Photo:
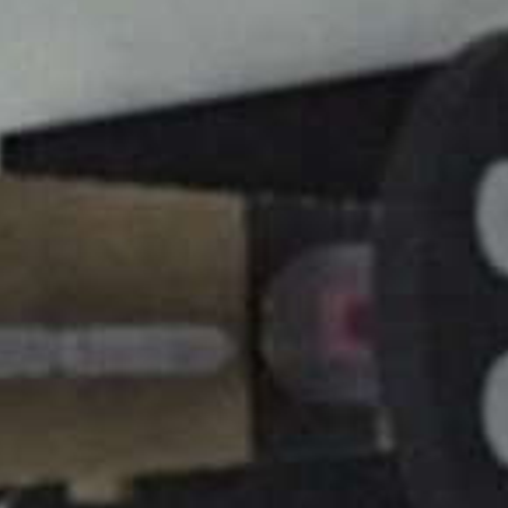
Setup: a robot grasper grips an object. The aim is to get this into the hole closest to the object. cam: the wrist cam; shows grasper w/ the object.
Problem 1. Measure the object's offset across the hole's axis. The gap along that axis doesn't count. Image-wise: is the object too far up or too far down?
Too far down
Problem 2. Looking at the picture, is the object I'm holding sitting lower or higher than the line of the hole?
lower
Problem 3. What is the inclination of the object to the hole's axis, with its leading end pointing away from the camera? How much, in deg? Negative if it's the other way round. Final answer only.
+1
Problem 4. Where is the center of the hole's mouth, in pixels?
(360, 322)
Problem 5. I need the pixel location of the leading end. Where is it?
(226, 348)
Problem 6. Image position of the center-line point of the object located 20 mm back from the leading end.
(123, 350)
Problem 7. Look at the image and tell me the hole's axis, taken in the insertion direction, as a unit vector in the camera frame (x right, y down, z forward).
[0.62, 0.01, 0.78]
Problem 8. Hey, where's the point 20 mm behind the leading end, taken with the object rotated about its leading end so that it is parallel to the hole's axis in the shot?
(121, 350)
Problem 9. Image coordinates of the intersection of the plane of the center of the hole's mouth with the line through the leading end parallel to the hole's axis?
(364, 346)
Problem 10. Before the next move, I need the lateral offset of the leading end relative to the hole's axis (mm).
4
